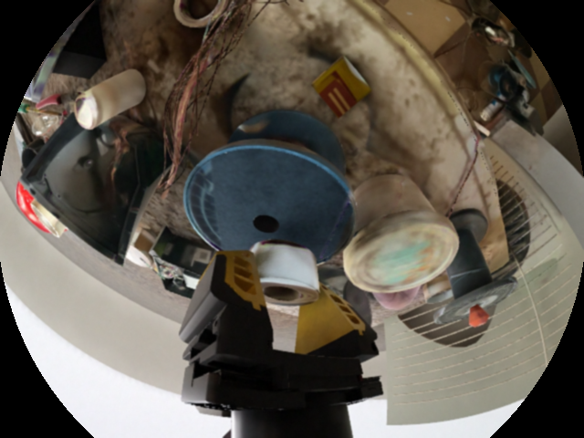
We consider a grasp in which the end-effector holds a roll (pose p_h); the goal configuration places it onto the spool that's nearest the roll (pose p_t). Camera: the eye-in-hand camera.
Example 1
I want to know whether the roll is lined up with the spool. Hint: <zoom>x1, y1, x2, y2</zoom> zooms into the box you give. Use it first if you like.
<zoom>110, 90, 410, 390</zoom>
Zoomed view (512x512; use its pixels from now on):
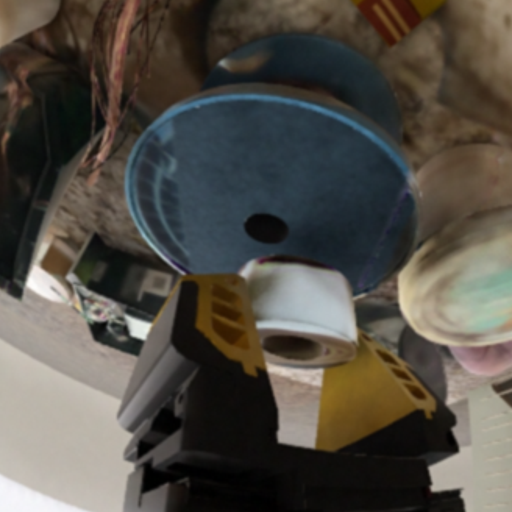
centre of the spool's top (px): [267, 229]
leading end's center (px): [293, 289]
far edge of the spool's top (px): [259, 299]
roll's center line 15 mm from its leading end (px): [289, 318]
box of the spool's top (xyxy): [132, 98, 416, 302]
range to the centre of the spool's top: 15.0 cm
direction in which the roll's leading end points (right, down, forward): [0.11, -0.73, 0.68]
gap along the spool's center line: 14.6 mm
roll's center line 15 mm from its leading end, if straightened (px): [289, 318]
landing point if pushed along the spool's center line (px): [297, 263]
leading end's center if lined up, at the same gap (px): [261, 256]
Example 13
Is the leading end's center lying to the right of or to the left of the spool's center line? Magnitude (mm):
right, 16.3 mm
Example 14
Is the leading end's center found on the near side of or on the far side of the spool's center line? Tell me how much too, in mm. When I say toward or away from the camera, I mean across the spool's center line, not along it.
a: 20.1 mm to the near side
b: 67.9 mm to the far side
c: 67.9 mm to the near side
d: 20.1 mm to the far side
d
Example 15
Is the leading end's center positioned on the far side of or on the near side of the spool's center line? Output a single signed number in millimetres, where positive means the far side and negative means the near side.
20.1
